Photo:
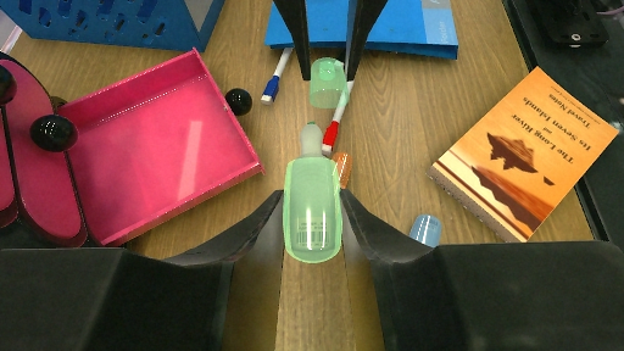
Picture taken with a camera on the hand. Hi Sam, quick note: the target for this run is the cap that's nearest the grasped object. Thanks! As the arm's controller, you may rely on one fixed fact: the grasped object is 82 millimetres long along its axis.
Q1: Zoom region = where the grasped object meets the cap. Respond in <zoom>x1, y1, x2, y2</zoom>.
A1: <zoom>260, 50, 390, 180</zoom>
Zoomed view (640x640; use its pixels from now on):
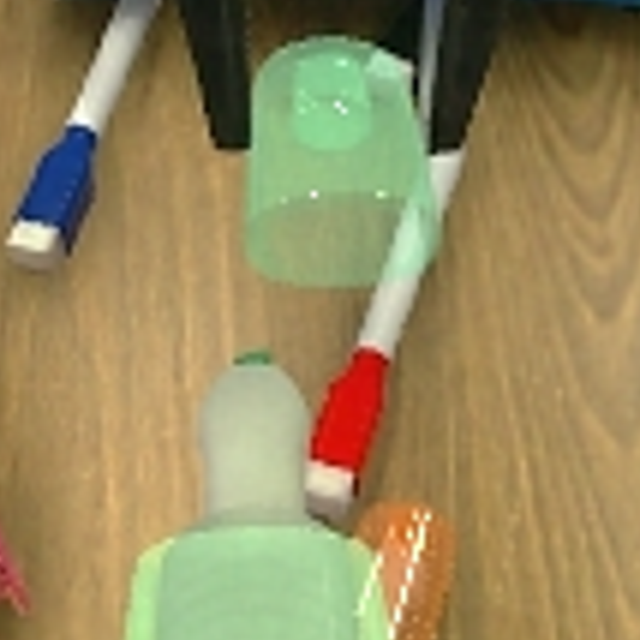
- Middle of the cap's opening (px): [342, 242]
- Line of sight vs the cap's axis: 40°
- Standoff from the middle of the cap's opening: 21 mm
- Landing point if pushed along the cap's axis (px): [250, 233]
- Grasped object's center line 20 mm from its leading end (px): [254, 477]
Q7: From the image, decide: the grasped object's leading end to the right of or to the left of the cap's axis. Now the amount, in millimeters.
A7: 12 mm left
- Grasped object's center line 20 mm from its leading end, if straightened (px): [256, 479]
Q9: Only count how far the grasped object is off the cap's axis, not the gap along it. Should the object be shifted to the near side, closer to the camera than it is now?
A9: No
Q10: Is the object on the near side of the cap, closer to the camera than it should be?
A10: Yes
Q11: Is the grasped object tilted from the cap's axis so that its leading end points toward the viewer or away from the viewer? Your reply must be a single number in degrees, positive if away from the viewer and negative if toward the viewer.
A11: 1
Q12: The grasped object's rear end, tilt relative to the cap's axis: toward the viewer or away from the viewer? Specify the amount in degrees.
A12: 1° toward
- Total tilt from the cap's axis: 1°
